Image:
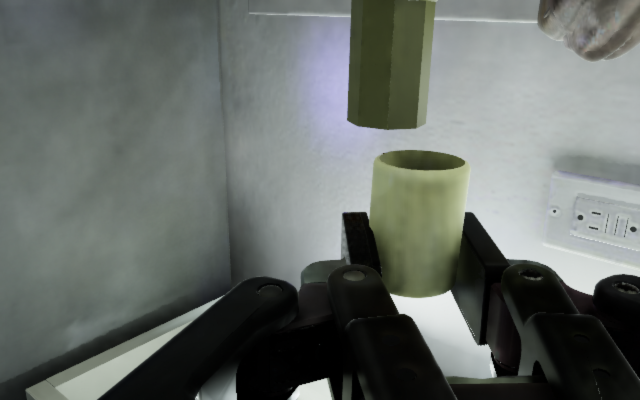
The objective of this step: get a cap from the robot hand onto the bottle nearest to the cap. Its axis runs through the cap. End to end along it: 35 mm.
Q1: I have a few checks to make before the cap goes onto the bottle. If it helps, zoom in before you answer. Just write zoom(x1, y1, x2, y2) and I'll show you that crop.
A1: zoom(280, 60, 550, 330)
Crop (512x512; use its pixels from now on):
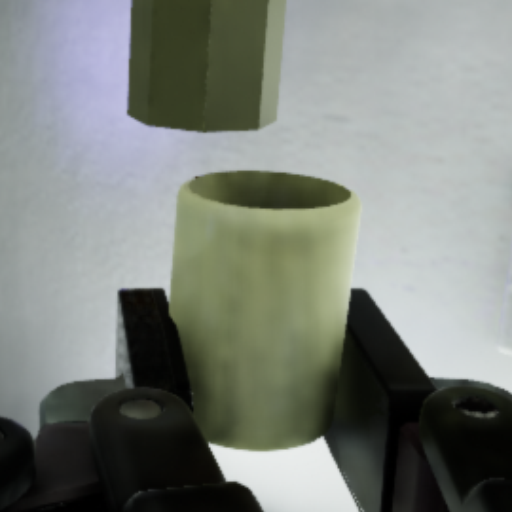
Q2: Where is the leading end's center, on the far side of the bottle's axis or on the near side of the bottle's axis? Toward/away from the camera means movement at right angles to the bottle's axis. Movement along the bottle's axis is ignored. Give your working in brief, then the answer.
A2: Leading end at (268, 188), bottle at (200, 117)
Gap along the axis ≈ 8.2 mm
Pushed straight on, it lands at (273, 129)
Its miss has a component of 7.5 px to the near side
Scale that way ≈ 1.37 px/mm
Offset = 7.5 / 1.37 = 5.5 mm
Answer: near side
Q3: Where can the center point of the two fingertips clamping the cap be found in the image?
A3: (235, 345)
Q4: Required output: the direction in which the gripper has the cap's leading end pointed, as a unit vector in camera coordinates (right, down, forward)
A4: [0.02, -0.95, -0.31]
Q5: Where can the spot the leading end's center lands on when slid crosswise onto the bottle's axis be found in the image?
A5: (197, 174)
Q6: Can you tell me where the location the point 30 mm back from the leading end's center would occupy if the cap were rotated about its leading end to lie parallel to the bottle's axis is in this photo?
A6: (252, 388)
